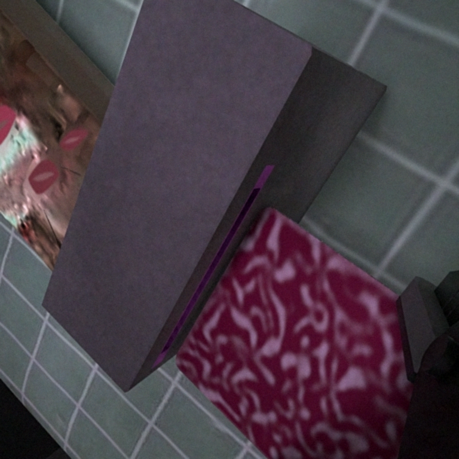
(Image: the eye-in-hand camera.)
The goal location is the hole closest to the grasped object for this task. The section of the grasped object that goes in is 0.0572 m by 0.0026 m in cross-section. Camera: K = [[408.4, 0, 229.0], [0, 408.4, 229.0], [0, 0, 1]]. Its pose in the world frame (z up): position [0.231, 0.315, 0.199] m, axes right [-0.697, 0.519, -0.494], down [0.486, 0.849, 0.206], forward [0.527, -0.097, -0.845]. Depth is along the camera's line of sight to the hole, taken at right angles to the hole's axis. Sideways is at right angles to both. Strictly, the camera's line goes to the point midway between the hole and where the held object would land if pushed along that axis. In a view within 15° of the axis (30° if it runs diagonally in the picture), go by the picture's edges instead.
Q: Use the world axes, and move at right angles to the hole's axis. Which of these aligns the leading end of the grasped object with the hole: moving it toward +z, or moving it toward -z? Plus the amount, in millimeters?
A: +z, 7.3 mm

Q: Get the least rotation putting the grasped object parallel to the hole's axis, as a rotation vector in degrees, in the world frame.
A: [-4, -2, -3]

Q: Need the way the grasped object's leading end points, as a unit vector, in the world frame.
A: [0.44, -0.89, -0.08]

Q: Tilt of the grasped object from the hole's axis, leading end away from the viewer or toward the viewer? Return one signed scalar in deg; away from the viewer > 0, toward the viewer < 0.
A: +6

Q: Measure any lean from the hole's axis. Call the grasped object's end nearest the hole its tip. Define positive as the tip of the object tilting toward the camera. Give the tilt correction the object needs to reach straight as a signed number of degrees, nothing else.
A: 6

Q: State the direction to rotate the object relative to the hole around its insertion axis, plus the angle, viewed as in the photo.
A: counterclockwise, 8°

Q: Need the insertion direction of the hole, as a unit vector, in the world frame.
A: [0.39, -0.92, 0.00]

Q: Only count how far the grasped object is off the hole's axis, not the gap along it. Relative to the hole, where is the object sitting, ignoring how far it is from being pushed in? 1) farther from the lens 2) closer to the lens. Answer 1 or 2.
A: 1

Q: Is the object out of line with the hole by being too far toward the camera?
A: No

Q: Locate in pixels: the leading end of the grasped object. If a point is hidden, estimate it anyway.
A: (216, 287)

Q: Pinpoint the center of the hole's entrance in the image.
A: (205, 279)

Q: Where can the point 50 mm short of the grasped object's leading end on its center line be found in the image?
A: (369, 419)

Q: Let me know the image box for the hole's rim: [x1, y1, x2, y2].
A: [159, 186, 261, 355]

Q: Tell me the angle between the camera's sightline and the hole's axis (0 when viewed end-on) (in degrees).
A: 75°

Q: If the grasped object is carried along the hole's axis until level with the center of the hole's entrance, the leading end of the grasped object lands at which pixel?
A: (212, 284)

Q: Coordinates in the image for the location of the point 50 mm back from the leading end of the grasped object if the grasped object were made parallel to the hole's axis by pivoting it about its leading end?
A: (366, 416)
